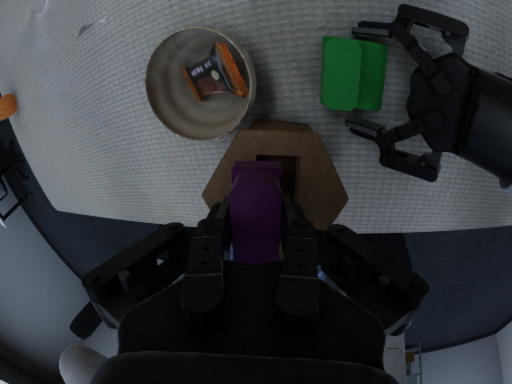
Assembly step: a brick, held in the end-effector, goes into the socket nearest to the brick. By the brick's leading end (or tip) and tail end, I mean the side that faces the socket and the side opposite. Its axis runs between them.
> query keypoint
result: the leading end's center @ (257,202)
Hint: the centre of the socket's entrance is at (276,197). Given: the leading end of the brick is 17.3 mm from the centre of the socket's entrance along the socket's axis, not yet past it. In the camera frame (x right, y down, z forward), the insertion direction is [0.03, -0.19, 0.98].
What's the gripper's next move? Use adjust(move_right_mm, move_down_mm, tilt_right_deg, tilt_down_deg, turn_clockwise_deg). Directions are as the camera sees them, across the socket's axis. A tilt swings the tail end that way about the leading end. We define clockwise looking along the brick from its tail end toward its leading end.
adjust(15.0, 0.0, 0, -12, 1)
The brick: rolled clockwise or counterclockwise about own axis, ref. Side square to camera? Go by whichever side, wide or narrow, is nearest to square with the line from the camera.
Counterclockwise
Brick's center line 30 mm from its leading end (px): (256,224)
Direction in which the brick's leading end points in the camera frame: [0.03, -0.39, 0.92]
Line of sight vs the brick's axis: 26°
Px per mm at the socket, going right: 1.2
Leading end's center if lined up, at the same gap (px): (278,202)
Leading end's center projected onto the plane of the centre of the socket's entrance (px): (257,197)
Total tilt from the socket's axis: 12°
